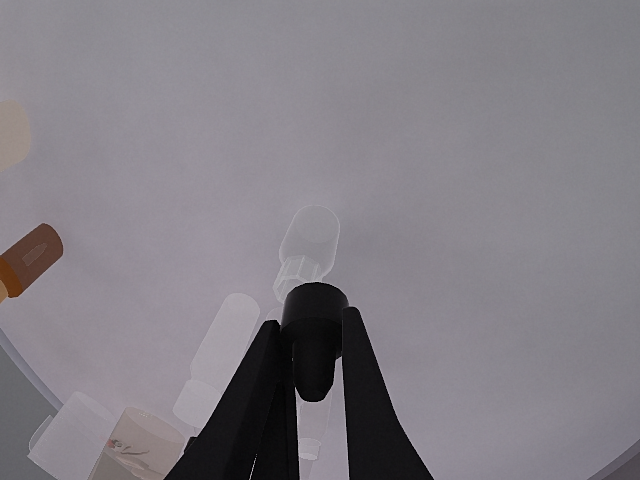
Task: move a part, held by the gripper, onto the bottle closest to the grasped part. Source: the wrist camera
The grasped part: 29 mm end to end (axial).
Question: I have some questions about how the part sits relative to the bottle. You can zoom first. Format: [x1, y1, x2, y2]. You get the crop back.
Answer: [240, 210, 460, 430]
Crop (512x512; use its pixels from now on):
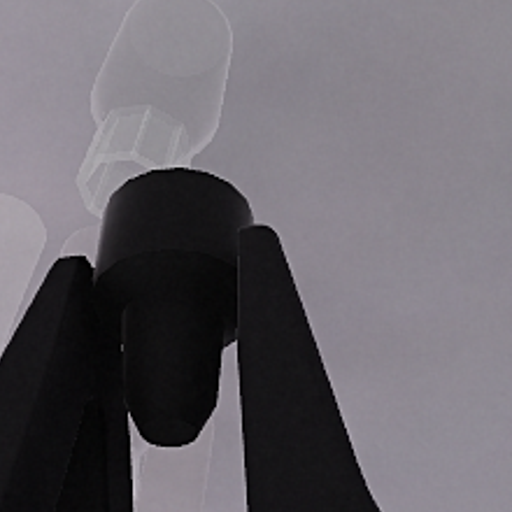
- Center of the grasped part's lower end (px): (178,225)
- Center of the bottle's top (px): (127,193)
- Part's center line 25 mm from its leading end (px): (167,398)
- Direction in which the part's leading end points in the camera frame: [0.04, -0.53, 0.85]
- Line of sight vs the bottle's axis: 42.5 deg
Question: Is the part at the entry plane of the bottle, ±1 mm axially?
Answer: No
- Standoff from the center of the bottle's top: 6.5 mm
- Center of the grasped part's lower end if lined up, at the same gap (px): (116,226)
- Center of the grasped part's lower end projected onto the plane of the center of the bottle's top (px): (186,190)
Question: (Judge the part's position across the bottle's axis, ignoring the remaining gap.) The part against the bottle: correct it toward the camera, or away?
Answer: away
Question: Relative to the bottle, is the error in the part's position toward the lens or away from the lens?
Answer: Toward the lens
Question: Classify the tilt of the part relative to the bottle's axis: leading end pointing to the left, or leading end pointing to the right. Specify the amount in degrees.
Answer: Left, 5.9 deg
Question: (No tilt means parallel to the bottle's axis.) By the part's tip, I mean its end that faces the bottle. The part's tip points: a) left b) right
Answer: a
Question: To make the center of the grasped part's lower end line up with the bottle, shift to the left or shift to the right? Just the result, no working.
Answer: Left
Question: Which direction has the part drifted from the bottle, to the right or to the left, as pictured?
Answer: It has drifted to the right.
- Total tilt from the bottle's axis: 6.0 deg
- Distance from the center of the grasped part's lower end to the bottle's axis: 7.9 mm
